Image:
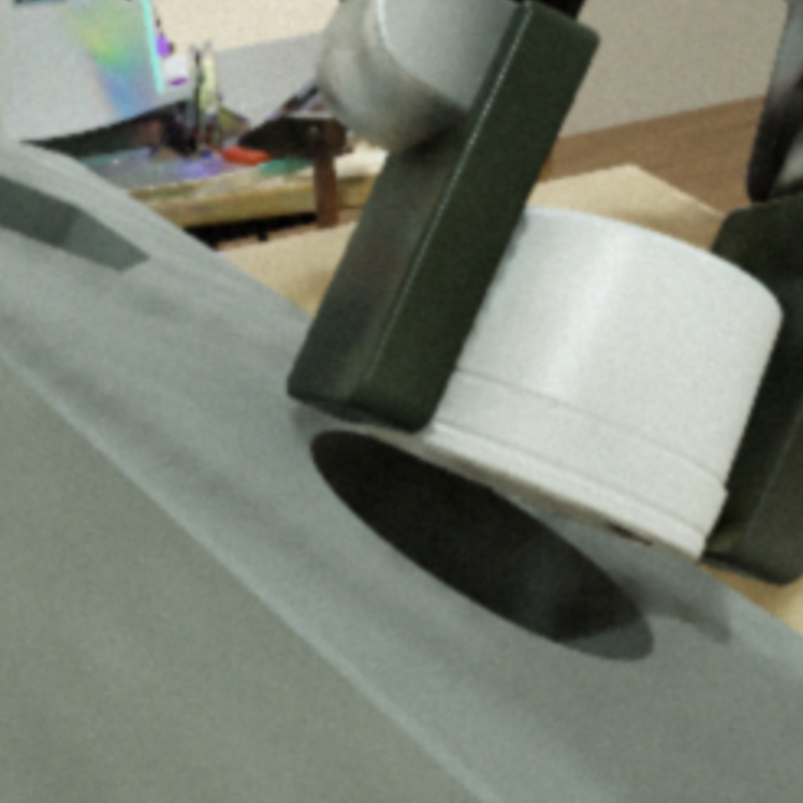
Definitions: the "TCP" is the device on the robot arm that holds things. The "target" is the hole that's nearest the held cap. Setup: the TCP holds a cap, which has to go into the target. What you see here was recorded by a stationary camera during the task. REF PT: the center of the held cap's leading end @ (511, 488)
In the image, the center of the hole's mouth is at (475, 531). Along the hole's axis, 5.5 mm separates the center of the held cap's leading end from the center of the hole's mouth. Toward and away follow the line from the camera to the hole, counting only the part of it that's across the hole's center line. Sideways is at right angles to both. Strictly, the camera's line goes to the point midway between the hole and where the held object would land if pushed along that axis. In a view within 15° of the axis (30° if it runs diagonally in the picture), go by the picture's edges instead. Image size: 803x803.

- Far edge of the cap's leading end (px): (513, 497)
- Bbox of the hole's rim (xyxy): [311, 430, 654, 661]
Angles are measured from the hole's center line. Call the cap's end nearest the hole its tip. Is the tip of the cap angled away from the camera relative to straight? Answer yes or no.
no
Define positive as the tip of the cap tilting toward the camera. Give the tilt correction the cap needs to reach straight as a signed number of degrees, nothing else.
-16
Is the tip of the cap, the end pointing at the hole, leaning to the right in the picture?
Yes
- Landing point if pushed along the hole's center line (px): (479, 533)
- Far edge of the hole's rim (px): (500, 494)
